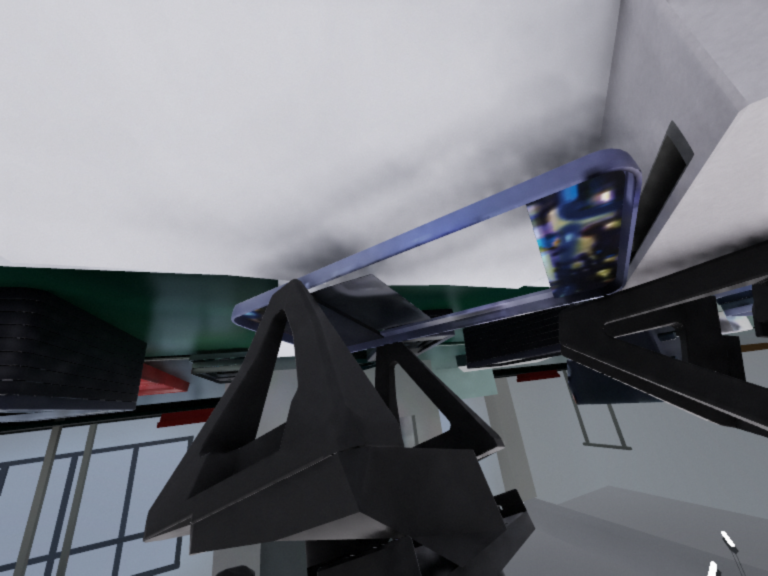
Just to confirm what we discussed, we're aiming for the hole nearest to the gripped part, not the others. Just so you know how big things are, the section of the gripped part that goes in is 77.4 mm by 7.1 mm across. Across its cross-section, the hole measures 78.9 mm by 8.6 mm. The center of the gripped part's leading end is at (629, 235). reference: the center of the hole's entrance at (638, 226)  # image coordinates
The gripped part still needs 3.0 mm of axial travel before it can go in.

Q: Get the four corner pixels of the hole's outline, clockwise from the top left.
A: (667, 133), (686, 164), (624, 273), (616, 255)
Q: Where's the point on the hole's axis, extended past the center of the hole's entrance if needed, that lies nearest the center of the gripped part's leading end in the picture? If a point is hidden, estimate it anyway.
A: (627, 230)
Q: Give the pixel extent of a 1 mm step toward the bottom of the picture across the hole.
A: 3.1
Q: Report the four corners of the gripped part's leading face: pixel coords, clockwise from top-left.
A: (633, 147), (646, 165), (626, 287), (619, 273)
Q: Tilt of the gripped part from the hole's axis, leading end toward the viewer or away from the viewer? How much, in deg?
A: toward, 1°
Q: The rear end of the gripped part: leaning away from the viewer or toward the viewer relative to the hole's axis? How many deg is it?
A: away, 1°
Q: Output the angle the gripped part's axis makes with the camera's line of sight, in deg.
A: 77°
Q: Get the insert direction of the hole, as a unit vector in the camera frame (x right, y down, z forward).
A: [0.84, -0.28, -0.46]
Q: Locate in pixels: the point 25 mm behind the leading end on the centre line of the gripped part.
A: (544, 259)
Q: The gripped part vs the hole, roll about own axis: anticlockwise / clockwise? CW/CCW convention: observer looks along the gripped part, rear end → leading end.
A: anticlockwise
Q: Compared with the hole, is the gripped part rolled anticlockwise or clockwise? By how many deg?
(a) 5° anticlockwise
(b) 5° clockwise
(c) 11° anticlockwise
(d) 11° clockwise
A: c
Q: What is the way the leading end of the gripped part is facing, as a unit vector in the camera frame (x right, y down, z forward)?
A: [0.84, -0.28, -0.47]
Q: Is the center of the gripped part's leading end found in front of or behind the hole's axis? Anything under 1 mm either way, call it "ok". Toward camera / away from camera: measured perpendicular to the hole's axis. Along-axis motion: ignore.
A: ok
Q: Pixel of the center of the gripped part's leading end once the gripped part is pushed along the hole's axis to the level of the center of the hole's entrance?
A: (640, 231)
